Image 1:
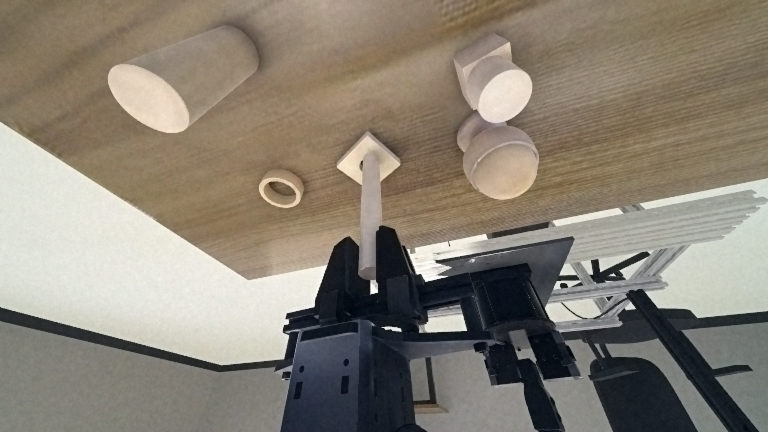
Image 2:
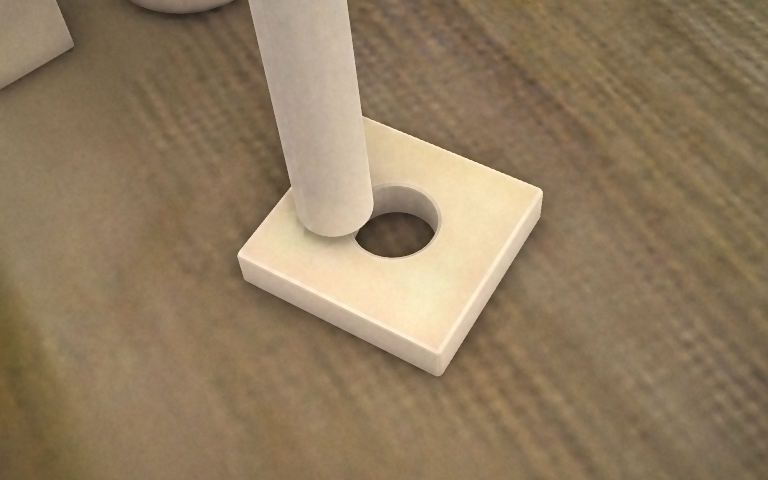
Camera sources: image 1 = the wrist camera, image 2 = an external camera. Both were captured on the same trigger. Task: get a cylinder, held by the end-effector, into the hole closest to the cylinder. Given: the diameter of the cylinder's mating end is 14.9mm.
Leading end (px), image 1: x=371, y=159
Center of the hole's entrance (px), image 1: x=368, y=166
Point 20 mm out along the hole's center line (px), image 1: x=367, y=179
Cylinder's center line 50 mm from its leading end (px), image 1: x=370, y=195
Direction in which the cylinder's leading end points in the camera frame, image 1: [-0.03, -0.72, 0.69]
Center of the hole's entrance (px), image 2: x=393, y=220
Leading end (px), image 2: x=335, y=206
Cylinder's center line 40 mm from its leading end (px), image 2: x=311, y=53
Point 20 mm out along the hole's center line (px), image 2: x=388, y=154
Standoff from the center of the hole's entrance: 4.4 mm
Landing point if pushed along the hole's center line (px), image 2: x=337, y=220
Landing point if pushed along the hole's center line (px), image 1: x=371, y=156
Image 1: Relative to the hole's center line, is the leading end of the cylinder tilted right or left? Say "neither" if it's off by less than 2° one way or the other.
neither
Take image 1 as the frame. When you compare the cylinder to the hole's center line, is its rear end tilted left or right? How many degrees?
Right, 1°
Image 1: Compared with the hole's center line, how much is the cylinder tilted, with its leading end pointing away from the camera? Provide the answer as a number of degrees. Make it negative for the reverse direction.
0
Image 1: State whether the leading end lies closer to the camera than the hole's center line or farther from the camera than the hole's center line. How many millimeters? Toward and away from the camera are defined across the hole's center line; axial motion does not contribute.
Closer, 10.9 mm
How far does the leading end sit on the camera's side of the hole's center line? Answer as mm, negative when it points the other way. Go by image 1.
10.9
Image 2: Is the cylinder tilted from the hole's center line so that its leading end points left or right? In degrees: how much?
0°
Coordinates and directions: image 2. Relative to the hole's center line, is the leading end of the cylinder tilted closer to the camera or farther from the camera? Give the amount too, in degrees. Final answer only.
Closer, 1°
